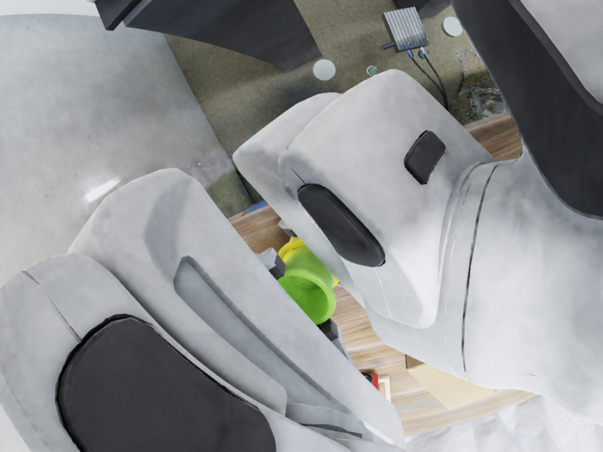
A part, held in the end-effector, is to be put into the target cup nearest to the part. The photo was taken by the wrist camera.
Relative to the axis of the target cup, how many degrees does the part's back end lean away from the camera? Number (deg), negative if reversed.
-2
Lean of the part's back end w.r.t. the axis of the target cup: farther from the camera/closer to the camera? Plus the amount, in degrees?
closer, 2 deg
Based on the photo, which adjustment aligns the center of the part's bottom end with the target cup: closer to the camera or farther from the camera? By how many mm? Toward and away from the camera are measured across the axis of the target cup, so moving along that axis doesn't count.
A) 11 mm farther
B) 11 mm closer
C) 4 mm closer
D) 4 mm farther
D
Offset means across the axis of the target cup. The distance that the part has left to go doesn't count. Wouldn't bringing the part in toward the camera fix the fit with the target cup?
No
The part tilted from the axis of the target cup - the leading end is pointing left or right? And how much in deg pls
right, 7 deg
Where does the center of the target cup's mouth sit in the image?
x=309, y=269
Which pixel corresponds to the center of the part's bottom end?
x=309, y=268
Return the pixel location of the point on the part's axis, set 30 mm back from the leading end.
x=300, y=293
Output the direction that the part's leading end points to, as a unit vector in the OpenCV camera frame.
[0.25, -0.44, 0.87]
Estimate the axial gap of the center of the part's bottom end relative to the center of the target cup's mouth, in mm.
4 mm
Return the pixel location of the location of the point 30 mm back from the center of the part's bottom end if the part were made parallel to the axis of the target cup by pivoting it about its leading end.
x=304, y=296
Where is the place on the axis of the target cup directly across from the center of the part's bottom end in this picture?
x=308, y=272
